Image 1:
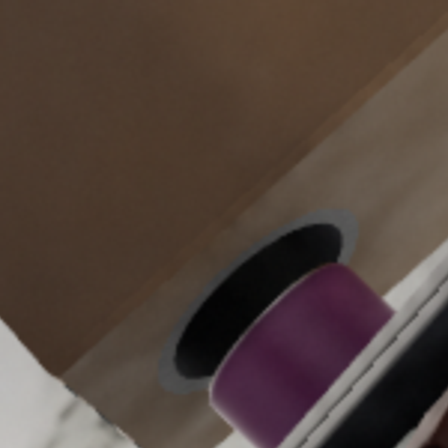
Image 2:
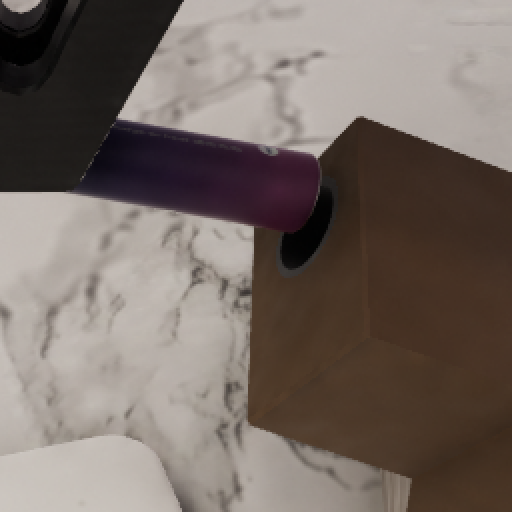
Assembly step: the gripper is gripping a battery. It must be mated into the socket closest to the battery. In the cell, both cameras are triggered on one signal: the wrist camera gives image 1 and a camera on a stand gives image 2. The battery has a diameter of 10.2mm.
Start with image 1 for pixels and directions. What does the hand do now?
Swing the battery's tail end 4° left and 8° to the near side, pivoting on its leading end. Shift the battery 4.8 mm to the far side. Then slide it straight in.
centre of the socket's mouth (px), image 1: [259, 302]
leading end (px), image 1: [268, 325]
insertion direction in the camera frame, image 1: [-0.65, -0.71, 0.27]
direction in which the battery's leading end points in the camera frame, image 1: [-0.72, -0.68, 0.13]
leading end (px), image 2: [305, 194]
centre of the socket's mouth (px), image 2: [305, 227]
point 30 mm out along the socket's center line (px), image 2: [94, 151]
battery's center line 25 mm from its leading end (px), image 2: [113, 159]
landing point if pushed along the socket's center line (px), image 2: [328, 202]
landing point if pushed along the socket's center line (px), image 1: [230, 283]

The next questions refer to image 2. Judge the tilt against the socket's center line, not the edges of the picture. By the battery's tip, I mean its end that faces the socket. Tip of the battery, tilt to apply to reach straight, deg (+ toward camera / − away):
-2°

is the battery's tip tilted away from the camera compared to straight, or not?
no
